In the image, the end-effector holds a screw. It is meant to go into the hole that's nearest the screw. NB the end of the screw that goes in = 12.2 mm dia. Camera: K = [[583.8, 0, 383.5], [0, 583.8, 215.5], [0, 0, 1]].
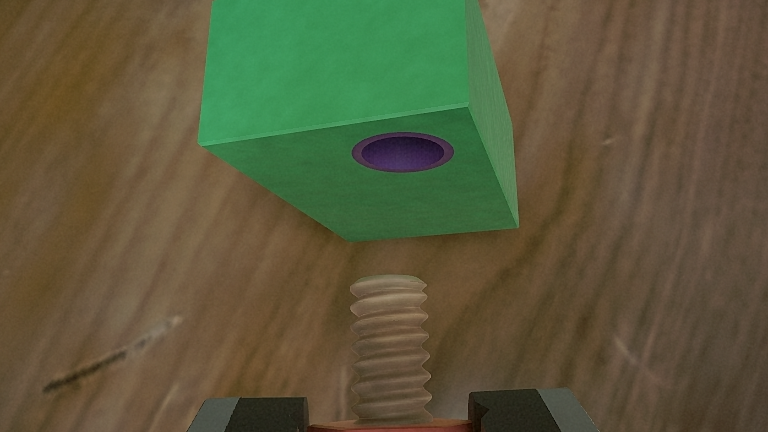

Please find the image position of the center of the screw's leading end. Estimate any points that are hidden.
[388, 280]
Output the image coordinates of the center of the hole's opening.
[402, 154]
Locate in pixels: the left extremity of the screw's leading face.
[350, 281]
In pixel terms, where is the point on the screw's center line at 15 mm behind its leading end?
[390, 377]
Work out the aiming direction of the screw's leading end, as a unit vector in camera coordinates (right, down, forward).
[-0.02, -0.96, 0.28]
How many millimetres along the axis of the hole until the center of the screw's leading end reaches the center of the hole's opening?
23.2 mm
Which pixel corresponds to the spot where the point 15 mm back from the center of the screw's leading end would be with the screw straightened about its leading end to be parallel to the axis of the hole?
[388, 377]
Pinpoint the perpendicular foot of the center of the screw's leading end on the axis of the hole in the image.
[403, 284]
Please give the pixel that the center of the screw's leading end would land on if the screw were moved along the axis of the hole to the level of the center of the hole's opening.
[388, 146]
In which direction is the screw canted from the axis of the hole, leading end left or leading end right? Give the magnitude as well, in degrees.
1.5° left
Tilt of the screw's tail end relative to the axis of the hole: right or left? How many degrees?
1.5° right
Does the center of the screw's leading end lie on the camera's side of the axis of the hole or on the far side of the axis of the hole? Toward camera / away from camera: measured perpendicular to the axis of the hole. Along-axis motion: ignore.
Camera's side
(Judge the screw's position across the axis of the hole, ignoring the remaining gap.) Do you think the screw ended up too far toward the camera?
Yes
